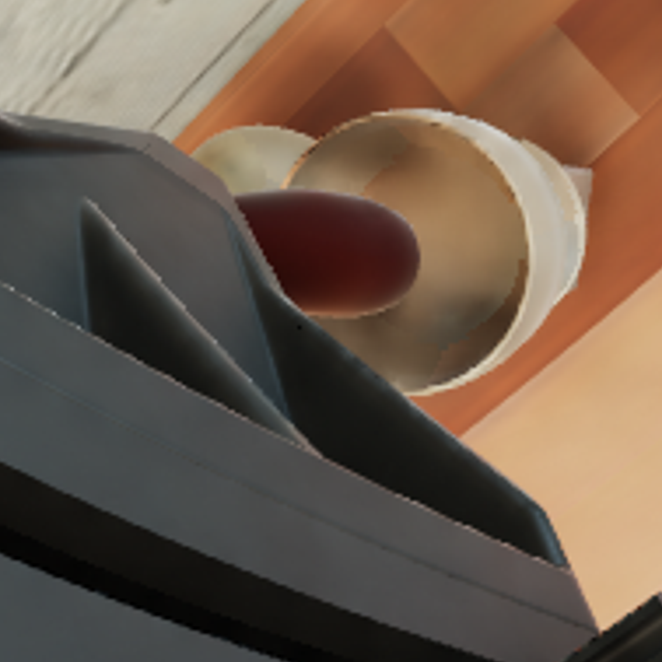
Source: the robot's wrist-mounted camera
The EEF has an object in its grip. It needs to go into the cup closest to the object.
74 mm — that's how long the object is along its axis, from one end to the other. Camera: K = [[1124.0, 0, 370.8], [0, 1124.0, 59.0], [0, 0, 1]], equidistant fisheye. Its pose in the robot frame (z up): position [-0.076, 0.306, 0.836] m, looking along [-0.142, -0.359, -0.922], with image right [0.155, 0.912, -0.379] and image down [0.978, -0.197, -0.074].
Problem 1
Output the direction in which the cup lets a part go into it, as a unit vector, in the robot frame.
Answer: [0.00, 0.00, -1.00]
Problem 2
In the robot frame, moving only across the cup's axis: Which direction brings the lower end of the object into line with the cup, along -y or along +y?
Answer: +y
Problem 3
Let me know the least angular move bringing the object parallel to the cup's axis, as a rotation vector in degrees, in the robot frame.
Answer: [-6, 9, 0]
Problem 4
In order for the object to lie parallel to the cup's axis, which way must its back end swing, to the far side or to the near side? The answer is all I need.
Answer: near side
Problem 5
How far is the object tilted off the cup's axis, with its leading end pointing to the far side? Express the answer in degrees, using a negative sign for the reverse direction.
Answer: -5
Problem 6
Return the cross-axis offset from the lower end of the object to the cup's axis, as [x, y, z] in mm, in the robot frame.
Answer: [0.0, 2.2, 0.0]
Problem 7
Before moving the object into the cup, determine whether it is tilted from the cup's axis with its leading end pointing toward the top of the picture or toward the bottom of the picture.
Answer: down
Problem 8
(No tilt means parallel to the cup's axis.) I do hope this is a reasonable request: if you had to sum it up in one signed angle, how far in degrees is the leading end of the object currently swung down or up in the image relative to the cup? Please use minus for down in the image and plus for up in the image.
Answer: -9°
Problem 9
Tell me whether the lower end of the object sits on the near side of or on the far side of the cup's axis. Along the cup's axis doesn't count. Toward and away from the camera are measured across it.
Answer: far side
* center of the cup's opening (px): (393,255)
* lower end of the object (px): (375,259)
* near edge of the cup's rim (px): (522,223)
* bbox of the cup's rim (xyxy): [271, 119, 526, 389]
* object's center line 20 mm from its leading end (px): (308,251)
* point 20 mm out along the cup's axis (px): (344,267)
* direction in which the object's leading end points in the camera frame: [0.49, 0.20, 0.85]
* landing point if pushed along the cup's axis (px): (381,257)
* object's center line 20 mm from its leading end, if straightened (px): (323,271)
